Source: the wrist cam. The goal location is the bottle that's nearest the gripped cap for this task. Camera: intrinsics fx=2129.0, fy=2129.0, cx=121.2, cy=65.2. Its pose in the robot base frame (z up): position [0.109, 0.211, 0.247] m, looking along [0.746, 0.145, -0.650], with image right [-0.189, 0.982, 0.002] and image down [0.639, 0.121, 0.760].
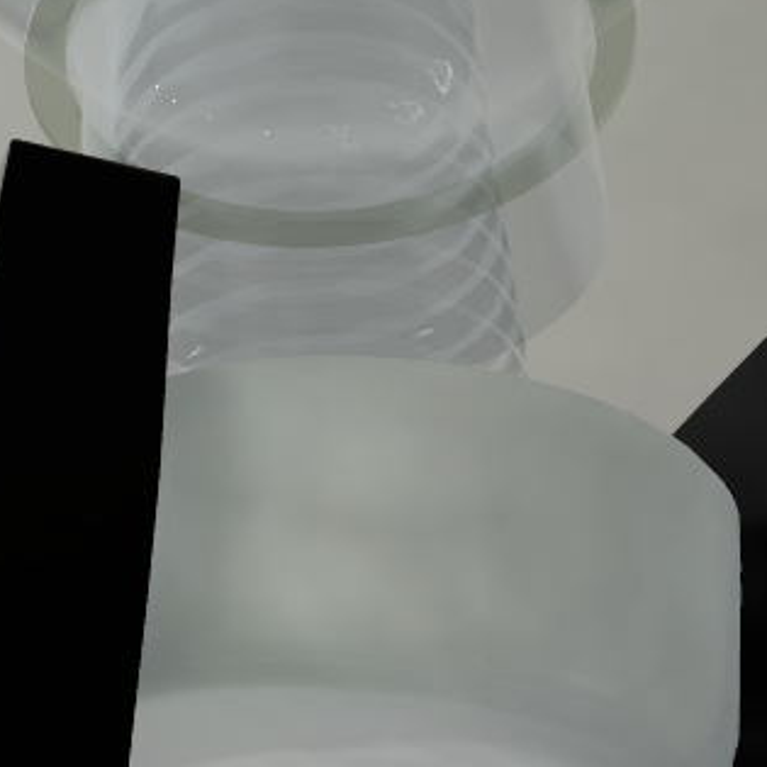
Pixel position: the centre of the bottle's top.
(343, 252)
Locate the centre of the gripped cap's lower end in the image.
(390, 498)
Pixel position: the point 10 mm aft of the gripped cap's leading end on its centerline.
(376, 734)
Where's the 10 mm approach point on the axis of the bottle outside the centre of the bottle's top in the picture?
(361, 459)
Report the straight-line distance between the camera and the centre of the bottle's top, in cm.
9.1 cm
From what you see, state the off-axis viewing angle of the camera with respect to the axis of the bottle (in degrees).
54.7
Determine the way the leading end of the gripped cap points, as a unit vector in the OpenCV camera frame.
[0.13, -0.83, 0.54]
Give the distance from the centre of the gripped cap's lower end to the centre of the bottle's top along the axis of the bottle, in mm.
8.0
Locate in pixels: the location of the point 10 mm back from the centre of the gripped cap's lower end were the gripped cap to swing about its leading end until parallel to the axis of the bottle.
(412, 724)
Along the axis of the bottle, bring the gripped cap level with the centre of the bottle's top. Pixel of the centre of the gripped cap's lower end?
(375, 338)
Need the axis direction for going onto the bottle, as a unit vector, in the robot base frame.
[0.00, 0.00, -1.00]
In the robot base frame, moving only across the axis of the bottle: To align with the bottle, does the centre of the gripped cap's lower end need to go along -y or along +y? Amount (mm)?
3.2 mm -y
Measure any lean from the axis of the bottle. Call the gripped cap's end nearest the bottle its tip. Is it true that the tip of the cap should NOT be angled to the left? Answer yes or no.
no
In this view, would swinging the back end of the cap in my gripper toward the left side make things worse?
Yes
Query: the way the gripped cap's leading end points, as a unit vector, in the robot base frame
[-0.16, 0.10, -0.98]
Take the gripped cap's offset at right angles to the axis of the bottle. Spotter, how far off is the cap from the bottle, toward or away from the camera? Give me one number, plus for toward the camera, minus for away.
-6.9 mm
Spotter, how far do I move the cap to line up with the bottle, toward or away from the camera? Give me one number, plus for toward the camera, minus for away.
+6.9 mm
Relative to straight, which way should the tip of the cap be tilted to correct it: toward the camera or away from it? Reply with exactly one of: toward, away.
away
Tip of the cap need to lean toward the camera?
No
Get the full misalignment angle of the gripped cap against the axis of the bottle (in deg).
10.7
